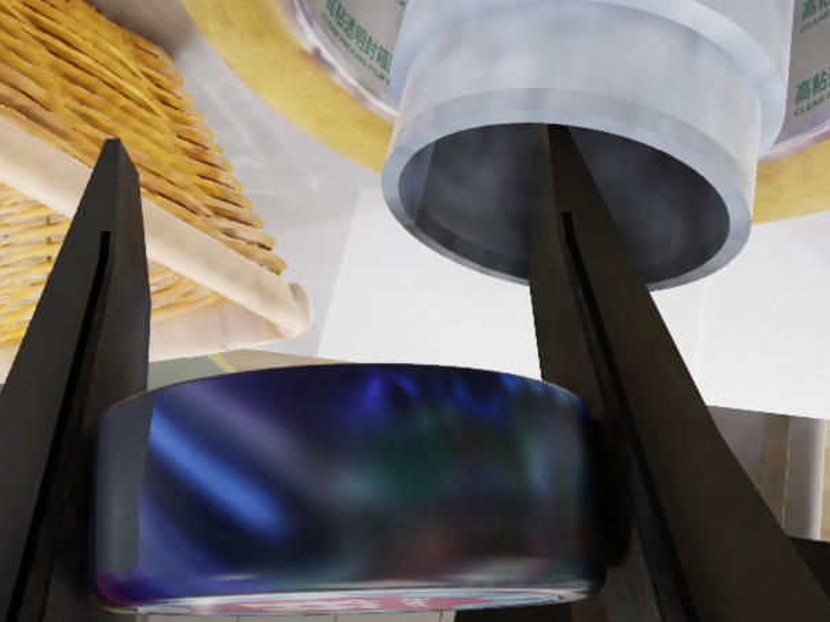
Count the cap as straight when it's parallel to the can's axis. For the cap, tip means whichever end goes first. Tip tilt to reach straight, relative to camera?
3° away from the camera.
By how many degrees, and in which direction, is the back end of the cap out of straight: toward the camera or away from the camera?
3°, away from the camera
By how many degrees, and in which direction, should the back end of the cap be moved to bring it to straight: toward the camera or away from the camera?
3°, toward the camera
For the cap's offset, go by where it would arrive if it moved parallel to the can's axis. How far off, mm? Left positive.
17 mm
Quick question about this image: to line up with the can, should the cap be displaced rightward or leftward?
It should be displaced rightward.
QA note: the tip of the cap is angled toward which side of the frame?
Left
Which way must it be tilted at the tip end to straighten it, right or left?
right
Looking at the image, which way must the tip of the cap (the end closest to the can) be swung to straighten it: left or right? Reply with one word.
right
